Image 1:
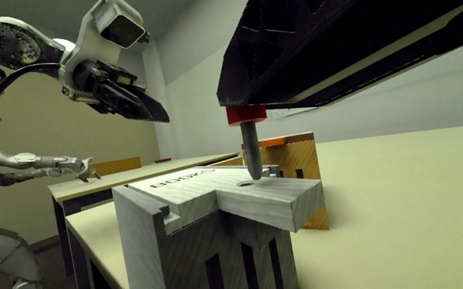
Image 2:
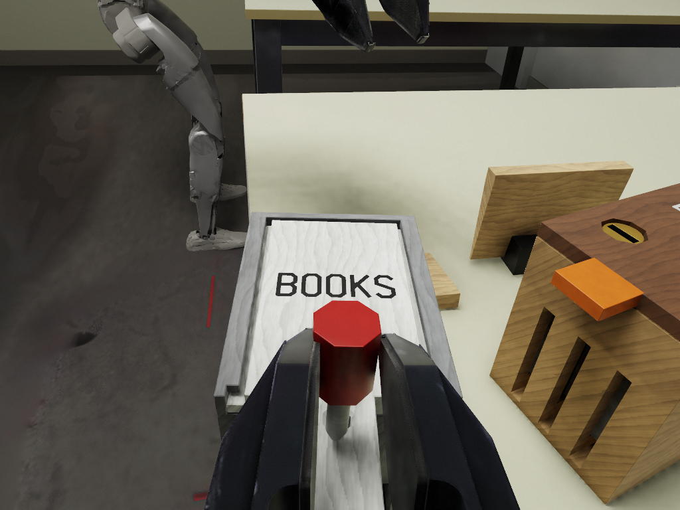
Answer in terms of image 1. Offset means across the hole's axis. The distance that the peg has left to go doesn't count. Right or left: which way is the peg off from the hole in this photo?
It's off to the right.

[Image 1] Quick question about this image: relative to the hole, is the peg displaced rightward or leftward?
It's displaced rightward.

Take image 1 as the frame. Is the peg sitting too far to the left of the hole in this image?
No

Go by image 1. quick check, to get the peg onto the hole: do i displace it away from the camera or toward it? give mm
away from the camera, 5.8 mm

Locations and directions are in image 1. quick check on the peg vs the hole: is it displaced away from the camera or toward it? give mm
toward the camera, 5.8 mm

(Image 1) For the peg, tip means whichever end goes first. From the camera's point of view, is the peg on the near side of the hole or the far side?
The near side.
